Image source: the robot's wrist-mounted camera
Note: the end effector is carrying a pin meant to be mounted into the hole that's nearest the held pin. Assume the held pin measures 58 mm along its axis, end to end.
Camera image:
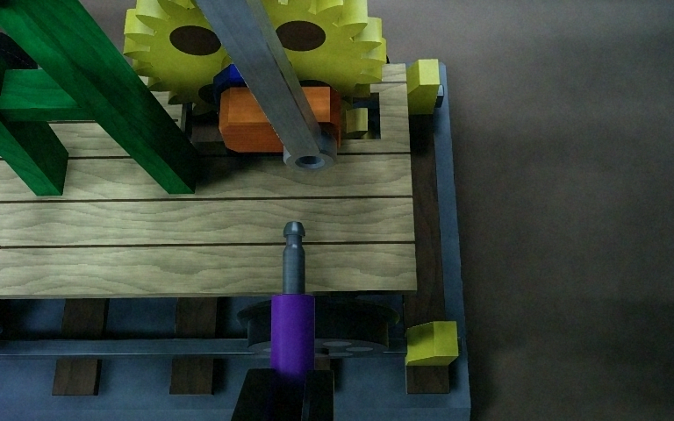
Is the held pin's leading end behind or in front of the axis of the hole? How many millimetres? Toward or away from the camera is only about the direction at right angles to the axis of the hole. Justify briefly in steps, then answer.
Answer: Leading end at (294, 223), hole at (309, 162)
Gap along the axis ≈ 18.1 mm
Pushed straight in, it lands at (295, 161)
Its miss has a component of 0.4 px toward the viewer
Scale that way ≈ 1.46 px/mm
Offset = 0.4 / 1.46 = 0.3 mm
Answer: 0.3 mm in front

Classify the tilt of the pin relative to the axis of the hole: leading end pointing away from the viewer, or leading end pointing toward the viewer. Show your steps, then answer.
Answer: If it were straight, the pin would be seen about 72° from end-on
It's seen about 77° from end-on
Its tail end leans 77 - 72 = 5° away from the viewer, so its leading end points toward the viewer
Answer: Toward

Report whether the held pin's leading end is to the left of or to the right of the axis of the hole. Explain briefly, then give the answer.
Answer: Leading end at (294, 223), hole at (309, 162)
Gap along the axis ≈ 18.1 mm
Pushed straight in, it lands at (295, 161)
Its miss has a component of 14.8 px to the left
Scale that way ≈ 3.59 px/mm
Offset = 14.8 / 3.59 = 4.1 mm
Answer: Left

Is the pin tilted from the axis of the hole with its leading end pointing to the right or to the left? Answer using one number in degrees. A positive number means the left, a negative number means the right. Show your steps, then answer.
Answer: Leading end at (294, 223)
50 mm back along its center line: (292, 417)
If it were straight, that would be at (291, 417)
The difference has a component of 1.1 px to the right
At about 4.06 px/mm, that's 1.1 / 4.06 = 0.3 mm
Its tail end leans asin(0.3 / 50) = 0° that way
Answer: 0

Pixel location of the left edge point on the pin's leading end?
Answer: (284, 222)

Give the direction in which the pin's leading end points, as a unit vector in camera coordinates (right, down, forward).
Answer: [-0.01, -0.97, 0.24]

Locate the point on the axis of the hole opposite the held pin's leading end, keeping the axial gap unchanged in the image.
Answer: (309, 223)
